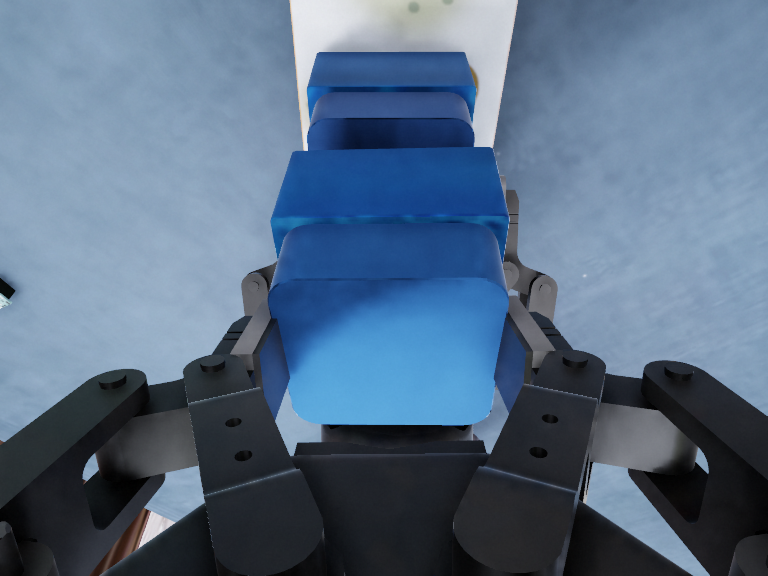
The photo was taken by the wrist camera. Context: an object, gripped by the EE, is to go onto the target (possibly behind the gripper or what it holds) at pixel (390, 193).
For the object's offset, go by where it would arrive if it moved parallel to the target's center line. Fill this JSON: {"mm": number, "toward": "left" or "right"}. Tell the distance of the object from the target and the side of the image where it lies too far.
{"mm": 1.2, "toward": "right"}
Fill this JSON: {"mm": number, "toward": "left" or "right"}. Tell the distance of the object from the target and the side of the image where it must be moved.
{"mm": 1.2, "toward": "left"}
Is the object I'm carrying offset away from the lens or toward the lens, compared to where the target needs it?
It's offset away from the lens.
